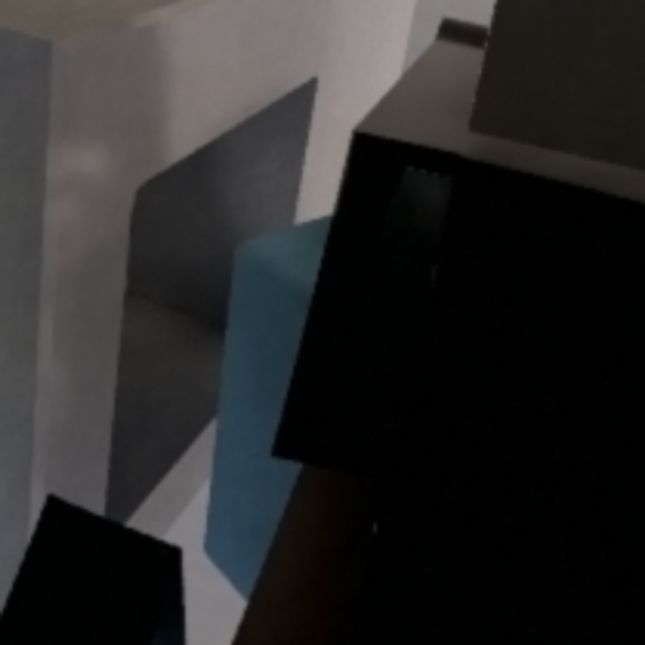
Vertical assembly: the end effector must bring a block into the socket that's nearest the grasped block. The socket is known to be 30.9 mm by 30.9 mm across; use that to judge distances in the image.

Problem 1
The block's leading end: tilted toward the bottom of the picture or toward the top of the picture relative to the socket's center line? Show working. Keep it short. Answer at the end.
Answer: Leading end at (357, 343)
10 mm back along its center line: (443, 410)
If it were straight, that would be at (468, 383)
The difference has a component of 33.1 px toward the bottom of the picture
At about 12.68 px/mm, that's 33.1 / 12.68 = 2.6 mm
Its tail end leans asin(2.6 / 10) = 15° that way, so its leading end points toward the top of the picture
Final answer: up
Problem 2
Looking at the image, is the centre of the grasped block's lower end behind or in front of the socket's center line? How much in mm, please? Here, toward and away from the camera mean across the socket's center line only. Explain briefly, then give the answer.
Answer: Leading end at (357, 343), socket at (221, 289)
Gap along the axis ≈ 11.7 mm
Pushed straight in, it lands at (234, 299)
Its miss has a component of 15.8 px away from the viewer
Scale that way ≈ 3.89 px/mm
Offset = 15.8 / 3.89 = 4.1 mm
Final answer: 4.1 mm behind
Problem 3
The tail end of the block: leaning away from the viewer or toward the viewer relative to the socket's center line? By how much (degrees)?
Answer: 22° toward
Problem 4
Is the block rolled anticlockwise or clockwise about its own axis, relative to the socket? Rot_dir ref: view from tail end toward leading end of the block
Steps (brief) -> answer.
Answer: Across its leading end, its midline runs from (333, 473) to (385, 189)
Matched to the socket, that would run from (327, 477) to (392, 187)
So it's rolled about 3° anticlockwise
Final answer: anticlockwise
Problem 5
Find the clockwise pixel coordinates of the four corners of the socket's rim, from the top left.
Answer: (133, 189), (319, 73), (273, 348), (100, 553)
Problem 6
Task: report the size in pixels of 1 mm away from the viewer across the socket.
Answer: 4.1
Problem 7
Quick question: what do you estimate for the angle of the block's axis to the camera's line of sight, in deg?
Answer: 59
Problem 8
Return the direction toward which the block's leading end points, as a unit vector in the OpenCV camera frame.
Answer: [-0.69, -0.41, 0.60]
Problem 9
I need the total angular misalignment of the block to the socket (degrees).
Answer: 26
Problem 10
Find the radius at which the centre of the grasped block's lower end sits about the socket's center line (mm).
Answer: 4.1
